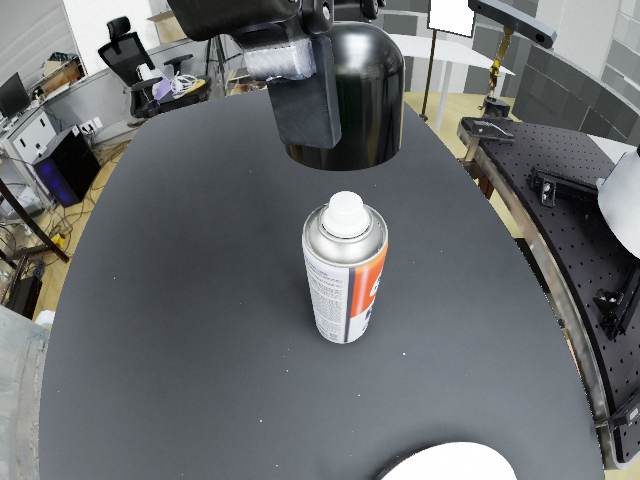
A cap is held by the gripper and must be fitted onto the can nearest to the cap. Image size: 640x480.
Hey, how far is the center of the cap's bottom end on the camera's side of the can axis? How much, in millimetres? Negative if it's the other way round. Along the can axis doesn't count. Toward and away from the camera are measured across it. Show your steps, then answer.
Lower end at x=342, y=138, can at x=346, y=201
Gap along the axis ≈ 35.3 mm
Pushed straight on, it lands at x=342, y=194
Its miss has a component of 6.6 px further from the camera
Scale that way ≈ 1.29 px/mm
Offset = 6.6 / 1.29 = 5.1 mm
Final answer: -5.1
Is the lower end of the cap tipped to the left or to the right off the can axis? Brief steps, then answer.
Lower end at x=342, y=138
50 mm back along its center line: x=336, y=28
If it were straight, that would be at x=341, y=29
The difference has a component of 4.9 px to the left
At about 2.72 px/mm, that's 4.9 / 2.72 = 1.8 mm
Its top leans asin(1.8 / 50) = 2° that way, so its lower end points to the right
Final answer: right
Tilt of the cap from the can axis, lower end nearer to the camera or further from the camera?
nearer
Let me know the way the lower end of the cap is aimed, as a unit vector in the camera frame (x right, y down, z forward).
[0.08, 0.65, 0.76]
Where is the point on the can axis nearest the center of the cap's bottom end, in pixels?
x=347, y=144
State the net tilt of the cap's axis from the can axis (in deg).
3°
